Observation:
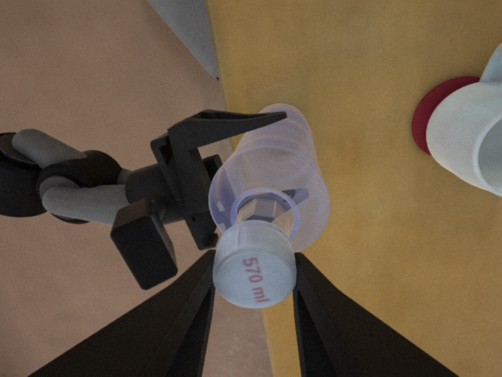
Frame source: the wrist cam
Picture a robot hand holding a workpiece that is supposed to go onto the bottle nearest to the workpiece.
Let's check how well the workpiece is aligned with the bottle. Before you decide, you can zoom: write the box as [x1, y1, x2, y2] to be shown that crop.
[150, 150, 280, 280]
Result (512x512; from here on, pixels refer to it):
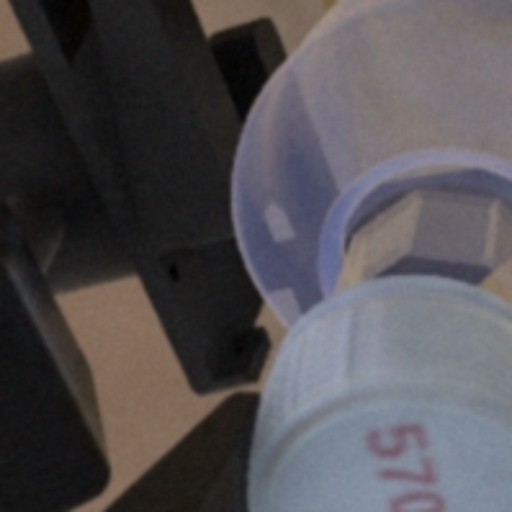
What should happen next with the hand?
Tilt the workpiece's rear end 7 degrees left and 3 degrees to the near side, pivoting on its leading end. Move the workpiece 1.7 mm right. Then push it straight on.
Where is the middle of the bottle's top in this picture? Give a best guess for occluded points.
(437, 344)
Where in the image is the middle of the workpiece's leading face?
(413, 391)
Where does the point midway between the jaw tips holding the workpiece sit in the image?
(413, 443)
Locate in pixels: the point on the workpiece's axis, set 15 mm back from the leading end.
(412, 489)
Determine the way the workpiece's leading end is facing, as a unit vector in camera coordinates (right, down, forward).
[0.02, -0.46, 0.89]
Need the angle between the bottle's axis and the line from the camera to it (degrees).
34 degrees
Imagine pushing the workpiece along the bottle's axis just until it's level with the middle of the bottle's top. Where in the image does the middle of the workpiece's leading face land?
(423, 343)
